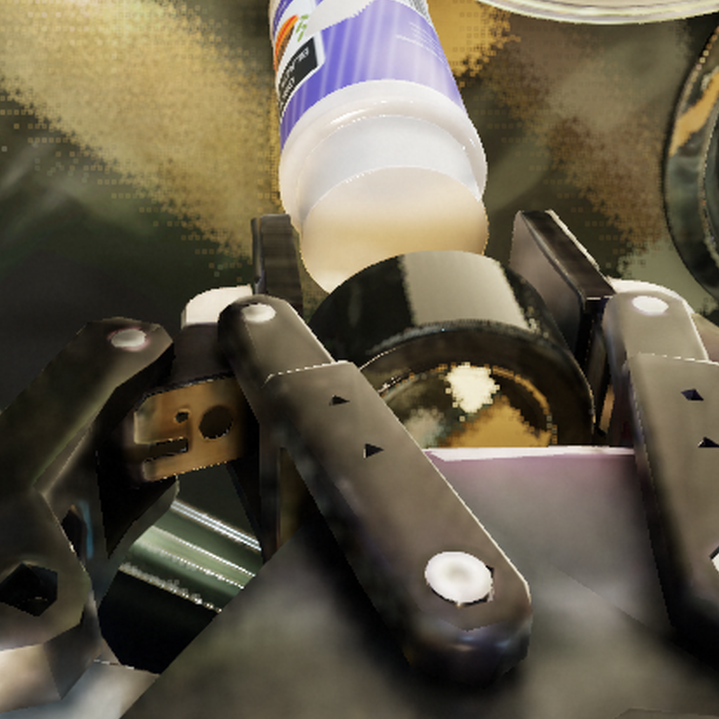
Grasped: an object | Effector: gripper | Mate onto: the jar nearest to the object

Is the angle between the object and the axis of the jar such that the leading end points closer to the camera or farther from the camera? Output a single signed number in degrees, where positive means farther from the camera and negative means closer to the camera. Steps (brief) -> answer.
Leading end at [426, 360]
20 mm back along its center line: [450, 441]
If it were straight, that would be at [446, 459]
The difference has a component of 14.6 px closer to the camera
At about 3.79 px/mm, that's 14.6 / 3.79 = 3.9 mm
Its back end leans asin(3.9 / 20) = 11° that way, so its leading end points farther from the camera
=> 11

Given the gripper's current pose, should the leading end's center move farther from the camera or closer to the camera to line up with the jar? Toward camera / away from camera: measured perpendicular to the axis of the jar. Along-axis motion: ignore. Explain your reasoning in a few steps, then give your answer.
Leading end at [426, 360], jar at [394, 243]
Gap along the axis ≈ 33.2 mm
Pushed straight on, it lands at [399, 234]
Its miss has a component of 8.0 px closer to the camera
Scale that way ≈ 3.7 px/mm
Offset = 8.0 / 3.7 = 2.2 mm
=> Farther

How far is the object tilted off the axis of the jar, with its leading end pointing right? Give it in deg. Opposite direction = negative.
-3
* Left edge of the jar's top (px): [301, 262]
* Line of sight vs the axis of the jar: 42°
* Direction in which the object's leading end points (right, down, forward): [-0.04, -0.50, 0.86]
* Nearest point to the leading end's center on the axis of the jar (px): [419, 369]
